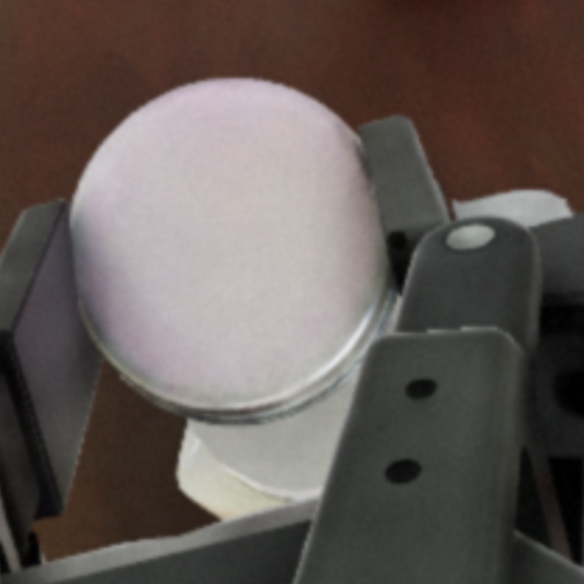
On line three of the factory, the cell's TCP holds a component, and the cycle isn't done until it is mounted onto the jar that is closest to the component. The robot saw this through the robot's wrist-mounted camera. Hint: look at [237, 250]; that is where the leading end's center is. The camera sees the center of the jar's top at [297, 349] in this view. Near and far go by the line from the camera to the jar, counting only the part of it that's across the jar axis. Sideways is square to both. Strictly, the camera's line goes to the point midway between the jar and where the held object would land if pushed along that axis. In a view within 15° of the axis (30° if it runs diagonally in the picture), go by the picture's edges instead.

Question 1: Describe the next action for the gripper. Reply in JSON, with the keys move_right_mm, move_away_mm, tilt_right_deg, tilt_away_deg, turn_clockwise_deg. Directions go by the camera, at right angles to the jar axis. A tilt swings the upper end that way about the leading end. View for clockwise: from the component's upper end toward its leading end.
{"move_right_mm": 0.4, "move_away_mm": -7.7, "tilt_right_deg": 2, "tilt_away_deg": 7, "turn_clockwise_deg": 0}
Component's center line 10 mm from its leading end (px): [225, 234]
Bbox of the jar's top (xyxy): [172, 225, 426, 491]
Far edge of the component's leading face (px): [161, 118]
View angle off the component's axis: 15°
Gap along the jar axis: 26.4 mm
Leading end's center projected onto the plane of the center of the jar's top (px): [270, 307]
